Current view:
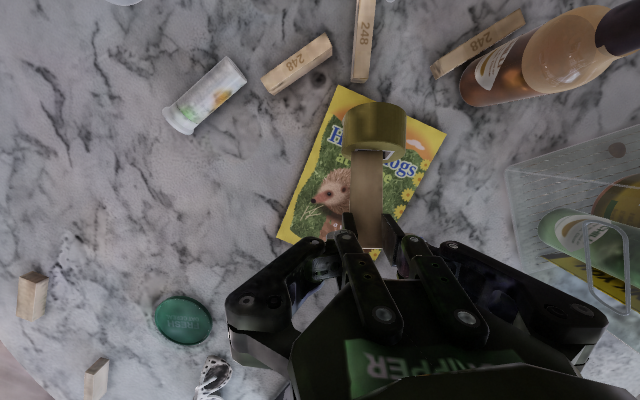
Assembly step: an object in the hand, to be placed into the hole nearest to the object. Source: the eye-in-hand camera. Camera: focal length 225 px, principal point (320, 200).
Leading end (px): (366, 154)
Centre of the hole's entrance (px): (372, 154)
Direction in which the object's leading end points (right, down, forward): [0.04, -0.97, 0.23]
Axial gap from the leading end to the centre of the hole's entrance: 1.3 mm
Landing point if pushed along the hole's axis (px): (366, 153)
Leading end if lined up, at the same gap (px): (372, 155)
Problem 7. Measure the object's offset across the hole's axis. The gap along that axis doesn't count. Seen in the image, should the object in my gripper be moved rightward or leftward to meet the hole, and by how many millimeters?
Rightward, 5.0 mm
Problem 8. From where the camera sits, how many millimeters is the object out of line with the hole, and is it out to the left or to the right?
5.0 mm, to the left
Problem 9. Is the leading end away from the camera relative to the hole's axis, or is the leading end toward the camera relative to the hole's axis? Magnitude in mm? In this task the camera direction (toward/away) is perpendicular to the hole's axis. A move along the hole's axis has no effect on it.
Unclear from this view: probably between 8.0 mm toward and 3.0 mm away. I'd look again from closer, or from another side.
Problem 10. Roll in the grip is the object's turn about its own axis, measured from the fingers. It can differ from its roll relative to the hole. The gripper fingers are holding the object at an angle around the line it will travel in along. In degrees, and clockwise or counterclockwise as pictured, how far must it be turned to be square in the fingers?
7 degrees, clockwise
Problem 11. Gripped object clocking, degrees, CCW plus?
+7°
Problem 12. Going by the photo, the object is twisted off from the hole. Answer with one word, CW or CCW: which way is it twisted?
CCW
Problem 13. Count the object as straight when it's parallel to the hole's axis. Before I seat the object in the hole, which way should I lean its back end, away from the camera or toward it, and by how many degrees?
Away from the camera, by 4 degrees.
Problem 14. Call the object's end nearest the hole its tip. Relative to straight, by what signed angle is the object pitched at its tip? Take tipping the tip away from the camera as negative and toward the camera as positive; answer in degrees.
-4°
